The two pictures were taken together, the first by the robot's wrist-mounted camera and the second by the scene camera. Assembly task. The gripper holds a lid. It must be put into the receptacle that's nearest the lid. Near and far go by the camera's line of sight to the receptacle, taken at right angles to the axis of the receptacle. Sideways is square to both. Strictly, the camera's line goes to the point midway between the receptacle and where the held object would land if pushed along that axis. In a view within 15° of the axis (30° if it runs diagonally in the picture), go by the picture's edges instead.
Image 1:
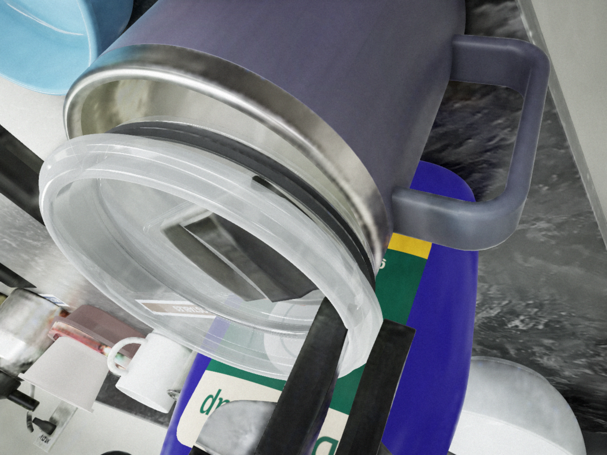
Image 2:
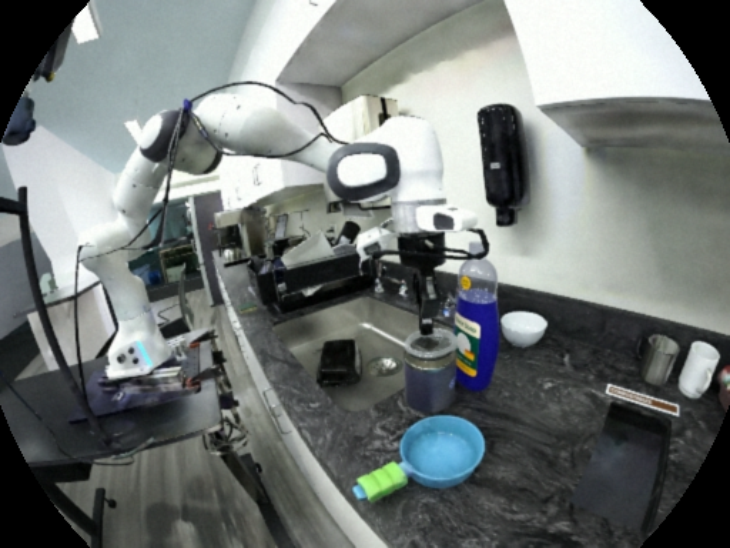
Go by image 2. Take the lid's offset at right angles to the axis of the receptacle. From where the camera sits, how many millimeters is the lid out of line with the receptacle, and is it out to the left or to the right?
1.5 mm, to the right

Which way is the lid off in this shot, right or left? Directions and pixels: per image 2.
It's off to the right.

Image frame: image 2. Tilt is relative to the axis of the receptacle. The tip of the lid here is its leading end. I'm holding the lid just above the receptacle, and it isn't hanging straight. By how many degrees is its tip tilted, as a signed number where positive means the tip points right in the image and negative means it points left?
3°

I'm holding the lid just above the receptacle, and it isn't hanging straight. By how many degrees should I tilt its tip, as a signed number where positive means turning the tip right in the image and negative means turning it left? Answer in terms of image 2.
-3°

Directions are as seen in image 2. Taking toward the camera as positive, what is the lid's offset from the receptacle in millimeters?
-6.6 mm
